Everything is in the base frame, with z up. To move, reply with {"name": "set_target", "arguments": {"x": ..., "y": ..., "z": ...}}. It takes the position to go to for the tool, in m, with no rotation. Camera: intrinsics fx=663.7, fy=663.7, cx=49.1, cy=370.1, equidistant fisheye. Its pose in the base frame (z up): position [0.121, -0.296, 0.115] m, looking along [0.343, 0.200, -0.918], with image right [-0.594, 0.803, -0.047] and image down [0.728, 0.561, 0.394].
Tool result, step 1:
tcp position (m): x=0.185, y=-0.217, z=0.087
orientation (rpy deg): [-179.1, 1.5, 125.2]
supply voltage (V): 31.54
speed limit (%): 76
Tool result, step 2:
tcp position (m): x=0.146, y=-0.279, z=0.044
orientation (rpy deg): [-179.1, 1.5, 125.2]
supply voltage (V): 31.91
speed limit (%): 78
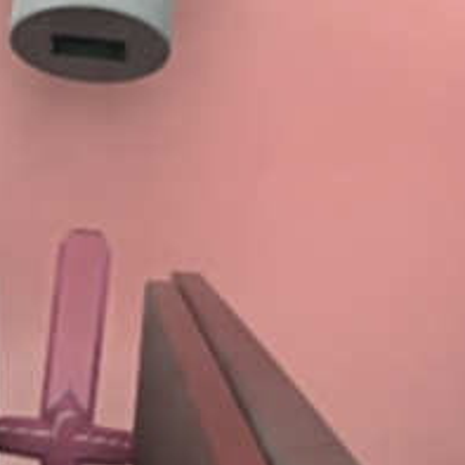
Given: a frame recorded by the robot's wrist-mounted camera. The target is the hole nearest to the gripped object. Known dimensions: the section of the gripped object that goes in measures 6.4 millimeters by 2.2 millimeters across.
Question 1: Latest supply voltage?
31.91 V

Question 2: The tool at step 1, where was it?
x=0.185, y=-0.217, z=0.087

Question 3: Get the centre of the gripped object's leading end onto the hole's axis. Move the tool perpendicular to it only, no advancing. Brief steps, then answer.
Now at x=0.146, y=-0.279, z=0.044
Move by x=0.000, y=-0.003, z=0.004
x: 0.146 + 0.000 = 0.146
y: -0.279 - 0.003 = -0.282
z: 0.044 + 0.004 = 0.048
=> {"name": "set_target", "arguments": {"x": 0.146, "y": -0.282, "z": 0.048}}
